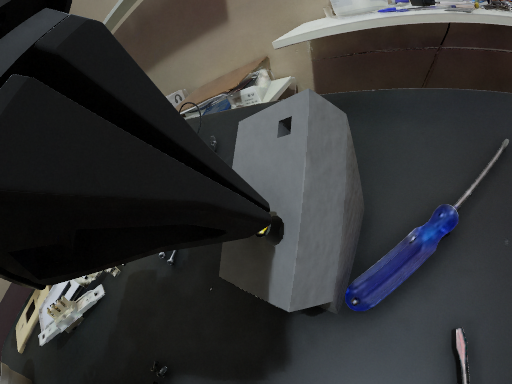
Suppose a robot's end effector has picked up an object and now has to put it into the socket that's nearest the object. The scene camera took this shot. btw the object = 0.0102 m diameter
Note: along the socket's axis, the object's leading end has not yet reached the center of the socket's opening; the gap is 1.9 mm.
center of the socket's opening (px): (273, 230)
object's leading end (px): (264, 224)
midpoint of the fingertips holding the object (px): (259, 220)
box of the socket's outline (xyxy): [264, 215, 284, 245]
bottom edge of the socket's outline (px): (272, 245)
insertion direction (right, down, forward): [0.80, 0.17, 0.57]
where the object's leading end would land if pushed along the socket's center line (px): (268, 224)
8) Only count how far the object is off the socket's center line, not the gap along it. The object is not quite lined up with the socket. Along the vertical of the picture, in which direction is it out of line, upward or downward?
Upward
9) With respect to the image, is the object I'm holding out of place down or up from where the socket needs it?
up
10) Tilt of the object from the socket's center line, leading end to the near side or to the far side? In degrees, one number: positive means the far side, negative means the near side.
-1
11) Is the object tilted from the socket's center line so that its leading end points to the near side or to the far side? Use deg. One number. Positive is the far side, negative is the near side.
-1
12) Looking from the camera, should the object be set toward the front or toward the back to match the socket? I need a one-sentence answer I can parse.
It should be set toward the front.
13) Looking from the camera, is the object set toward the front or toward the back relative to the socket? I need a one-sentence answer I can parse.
It is set toward the back.
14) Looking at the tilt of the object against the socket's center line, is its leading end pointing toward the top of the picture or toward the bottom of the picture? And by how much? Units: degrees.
1 deg up
